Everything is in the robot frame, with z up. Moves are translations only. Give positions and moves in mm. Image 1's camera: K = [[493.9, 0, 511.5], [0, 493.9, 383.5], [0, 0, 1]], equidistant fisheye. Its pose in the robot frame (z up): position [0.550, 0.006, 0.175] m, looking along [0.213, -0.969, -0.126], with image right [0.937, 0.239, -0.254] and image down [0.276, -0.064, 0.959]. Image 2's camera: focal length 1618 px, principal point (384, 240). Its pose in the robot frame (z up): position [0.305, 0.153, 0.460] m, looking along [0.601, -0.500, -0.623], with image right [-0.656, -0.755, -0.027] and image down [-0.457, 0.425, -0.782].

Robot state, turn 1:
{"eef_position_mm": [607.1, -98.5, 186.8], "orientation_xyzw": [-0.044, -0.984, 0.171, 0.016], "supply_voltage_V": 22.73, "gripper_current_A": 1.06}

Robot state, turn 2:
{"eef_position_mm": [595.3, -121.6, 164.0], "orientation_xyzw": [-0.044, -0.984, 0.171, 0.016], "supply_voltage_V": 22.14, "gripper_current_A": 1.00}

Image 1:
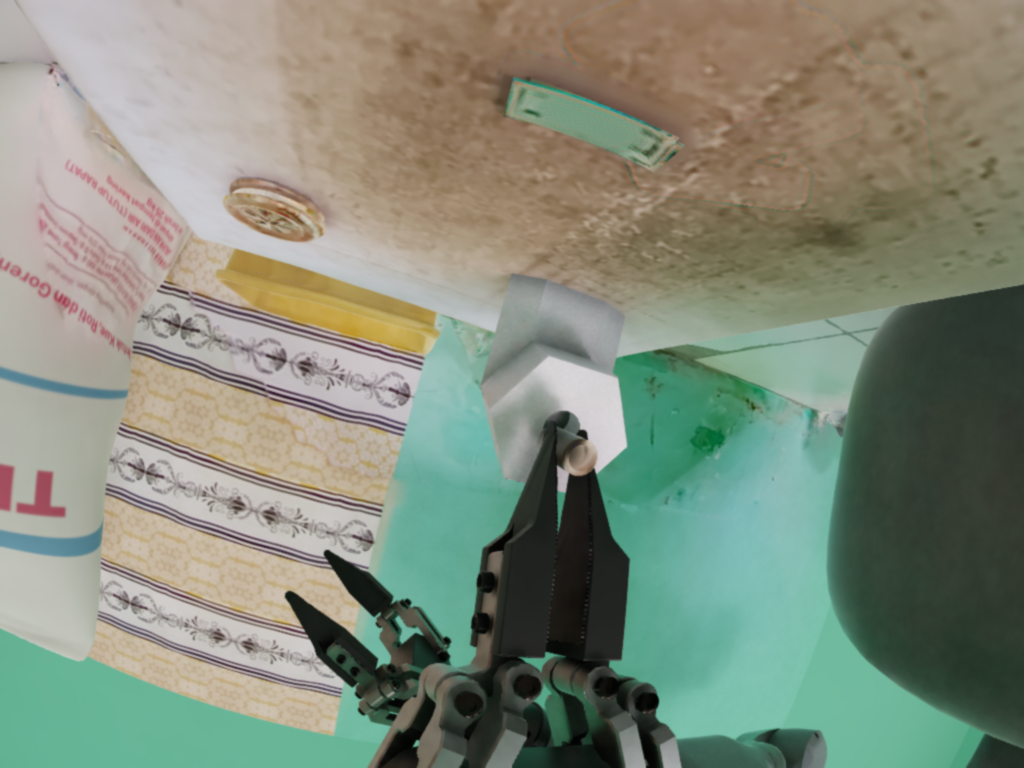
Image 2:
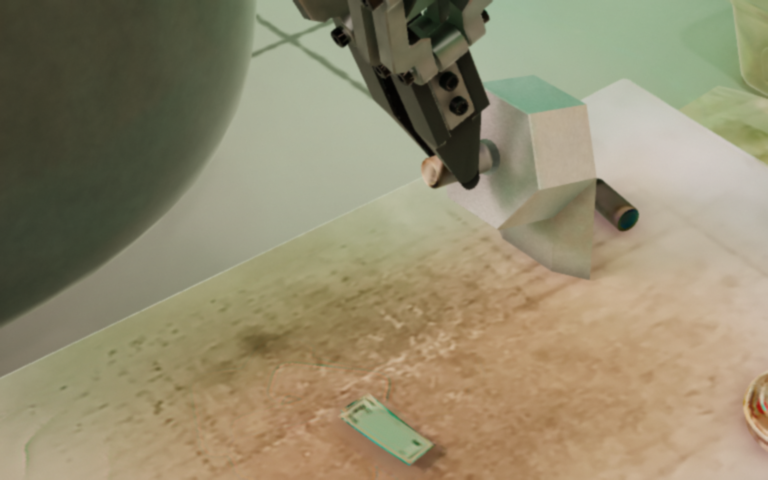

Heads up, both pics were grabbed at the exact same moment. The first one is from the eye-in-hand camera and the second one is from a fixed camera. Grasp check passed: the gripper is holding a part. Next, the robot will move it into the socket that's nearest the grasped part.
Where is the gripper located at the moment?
[595.3, -121.6, 164.0]
